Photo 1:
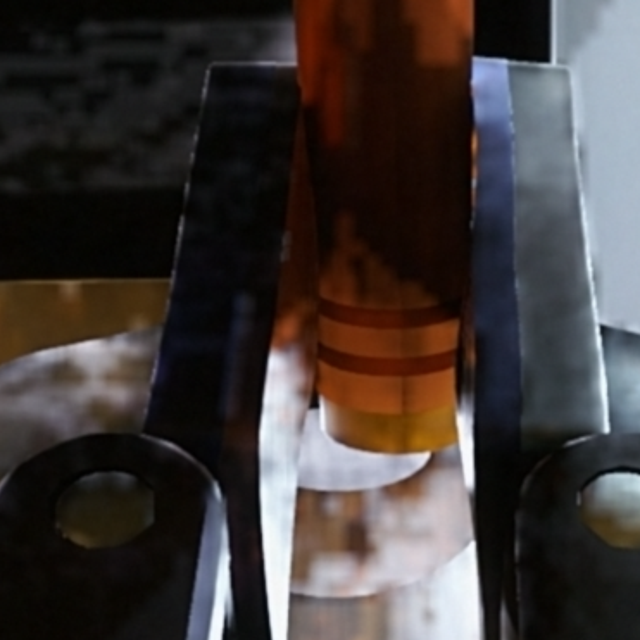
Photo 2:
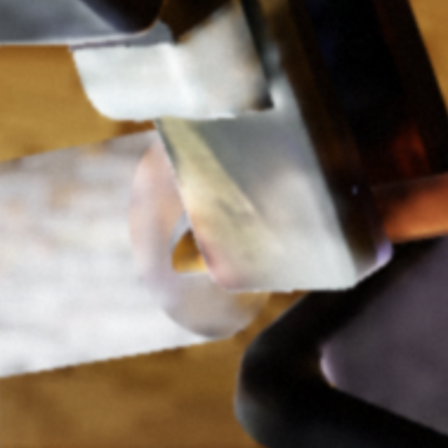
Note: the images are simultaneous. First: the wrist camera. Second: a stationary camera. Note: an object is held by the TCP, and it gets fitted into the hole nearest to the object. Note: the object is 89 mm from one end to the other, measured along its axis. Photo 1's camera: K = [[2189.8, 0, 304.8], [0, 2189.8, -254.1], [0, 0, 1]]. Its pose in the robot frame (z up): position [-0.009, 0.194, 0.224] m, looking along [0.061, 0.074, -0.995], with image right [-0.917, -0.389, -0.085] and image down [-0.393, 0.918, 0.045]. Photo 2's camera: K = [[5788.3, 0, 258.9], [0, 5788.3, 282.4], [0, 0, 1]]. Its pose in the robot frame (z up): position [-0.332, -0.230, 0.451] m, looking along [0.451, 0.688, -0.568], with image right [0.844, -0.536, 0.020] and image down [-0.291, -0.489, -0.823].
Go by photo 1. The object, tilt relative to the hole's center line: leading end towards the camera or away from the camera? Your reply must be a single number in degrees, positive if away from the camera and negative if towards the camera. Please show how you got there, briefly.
Leading end at (396, 430)
30 mm back along its center line: (387, 130)
If it were straight, that would be at (386, 133)
The difference has a component of 3.8 px away from the camera
At about 10.27 px/mm, that's 3.8 / 10.27 = 0.4 mm
Its rear end leans asin(0.4 / 30) = 1° that way, so its leading end points towards the camera
=> -1
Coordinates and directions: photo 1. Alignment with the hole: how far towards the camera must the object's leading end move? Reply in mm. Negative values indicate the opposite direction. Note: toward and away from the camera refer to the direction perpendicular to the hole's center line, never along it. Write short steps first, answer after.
Photo 1: leading end at (396, 430), hole at (339, 448)
Photo 2: leading end at (196, 246), hole at (205, 231)
Let g be the gap along the axis, d the offset away from photo 1's camera, and s the offset to the right in photo 1
s ≈ 4.3 mm
In photo 1 it looks 1.0 mm out along the axis: 0.63 g + 0.77 d - 0.02 s = 1.0
In photo 2 it looks 1.6 mm across the axis (down is positive): 0.91 d + 0.42 s = 1.6
Solving: g = 2.0 mm, d = -0.2 mm
=> -0.2
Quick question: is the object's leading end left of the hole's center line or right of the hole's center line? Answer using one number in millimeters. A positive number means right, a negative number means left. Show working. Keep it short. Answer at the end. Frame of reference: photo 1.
Leading end at (396, 430), hole at (339, 448)
Gap along the axis ≈ 2.0 mm
Pushed straight in, it lands at (396, 448)
Its miss has a component of 57.5 px right
Scale that way ≈ 13.25 px/mm
Offset = 57.5 / 13.25 = 4.3 mm
=> 4.3
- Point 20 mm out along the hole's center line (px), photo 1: (329, 260)
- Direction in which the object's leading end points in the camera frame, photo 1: [0.04, 0.84, 0.53]
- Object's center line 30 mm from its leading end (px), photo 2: (382, 215)
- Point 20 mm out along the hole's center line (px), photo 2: (326, 208)
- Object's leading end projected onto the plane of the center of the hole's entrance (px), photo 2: (184, 248)
